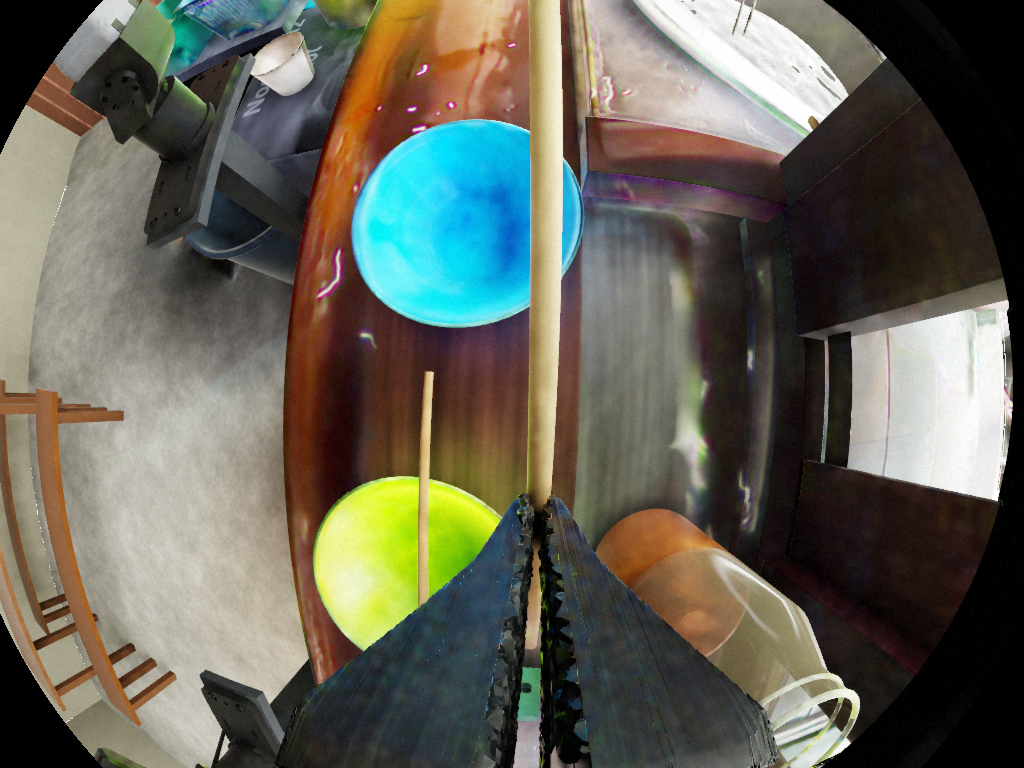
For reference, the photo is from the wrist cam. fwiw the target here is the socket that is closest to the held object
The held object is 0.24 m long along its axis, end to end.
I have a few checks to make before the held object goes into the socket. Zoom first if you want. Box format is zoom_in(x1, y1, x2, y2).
zoom_in(470, 590, 610, 730)
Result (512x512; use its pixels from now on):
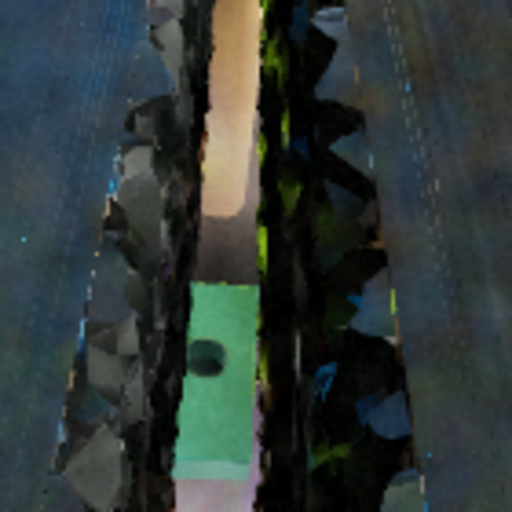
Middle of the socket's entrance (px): (205, 357)
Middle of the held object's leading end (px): (220, 195)
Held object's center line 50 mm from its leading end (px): (229, 54)
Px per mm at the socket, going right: 5.8
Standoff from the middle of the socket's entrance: 78.9 mm
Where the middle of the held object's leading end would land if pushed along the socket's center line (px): (198, 372)
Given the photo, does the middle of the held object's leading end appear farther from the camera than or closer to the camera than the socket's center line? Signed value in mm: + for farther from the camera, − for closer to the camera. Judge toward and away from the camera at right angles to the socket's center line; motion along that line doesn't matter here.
-3.0
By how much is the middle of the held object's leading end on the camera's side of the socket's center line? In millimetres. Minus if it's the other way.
3.0
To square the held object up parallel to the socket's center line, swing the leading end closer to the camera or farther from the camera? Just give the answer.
Closer
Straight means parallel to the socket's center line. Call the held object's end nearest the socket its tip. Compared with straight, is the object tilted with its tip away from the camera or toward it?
It's tilted with its tip away from the camera.
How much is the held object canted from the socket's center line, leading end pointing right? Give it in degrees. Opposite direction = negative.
1
